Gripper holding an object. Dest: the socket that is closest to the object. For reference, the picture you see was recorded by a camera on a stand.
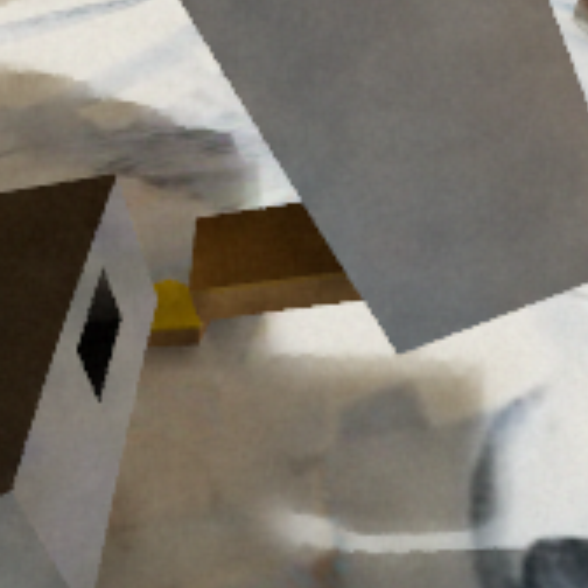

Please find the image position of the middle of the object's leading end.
(195, 269)
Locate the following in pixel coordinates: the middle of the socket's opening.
(100, 333)
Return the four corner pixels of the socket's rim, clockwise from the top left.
(103, 266), (121, 318), (99, 403), (76, 350)
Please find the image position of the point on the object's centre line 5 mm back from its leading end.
(257, 260)
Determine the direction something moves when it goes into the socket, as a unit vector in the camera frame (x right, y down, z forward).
[-0.99, 0.12, 0.00]
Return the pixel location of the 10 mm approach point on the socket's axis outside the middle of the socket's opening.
(218, 318)
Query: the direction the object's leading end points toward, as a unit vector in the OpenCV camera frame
[-0.99, 0.14, -0.07]
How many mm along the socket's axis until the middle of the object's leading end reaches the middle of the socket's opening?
8.6 mm
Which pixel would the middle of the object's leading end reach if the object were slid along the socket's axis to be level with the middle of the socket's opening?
(94, 283)
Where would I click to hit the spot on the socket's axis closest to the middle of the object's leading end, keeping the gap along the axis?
(201, 320)
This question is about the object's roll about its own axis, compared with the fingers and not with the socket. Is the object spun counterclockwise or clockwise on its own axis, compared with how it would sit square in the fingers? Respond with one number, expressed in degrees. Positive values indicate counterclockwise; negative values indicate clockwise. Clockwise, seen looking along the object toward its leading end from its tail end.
11
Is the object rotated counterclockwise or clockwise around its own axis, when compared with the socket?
counterclockwise
